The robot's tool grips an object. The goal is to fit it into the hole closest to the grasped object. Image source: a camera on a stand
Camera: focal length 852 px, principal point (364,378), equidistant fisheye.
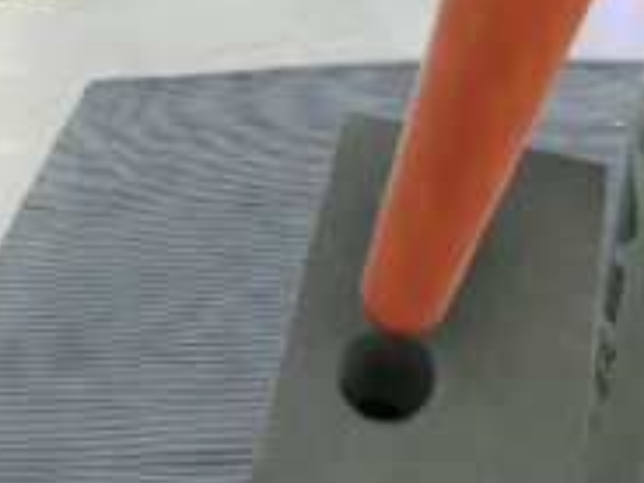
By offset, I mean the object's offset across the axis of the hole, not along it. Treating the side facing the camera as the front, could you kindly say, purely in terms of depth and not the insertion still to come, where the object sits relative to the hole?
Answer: Behind it
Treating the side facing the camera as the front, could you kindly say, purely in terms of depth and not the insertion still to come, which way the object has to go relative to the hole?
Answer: Toward the front
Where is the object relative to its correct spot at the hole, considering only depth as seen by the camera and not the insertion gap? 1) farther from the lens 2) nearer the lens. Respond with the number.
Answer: 1
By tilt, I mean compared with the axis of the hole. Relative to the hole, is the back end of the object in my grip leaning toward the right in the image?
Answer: Yes
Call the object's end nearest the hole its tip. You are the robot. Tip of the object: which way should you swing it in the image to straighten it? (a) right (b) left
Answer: a
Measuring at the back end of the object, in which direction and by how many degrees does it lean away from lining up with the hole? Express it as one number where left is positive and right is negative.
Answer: -5°
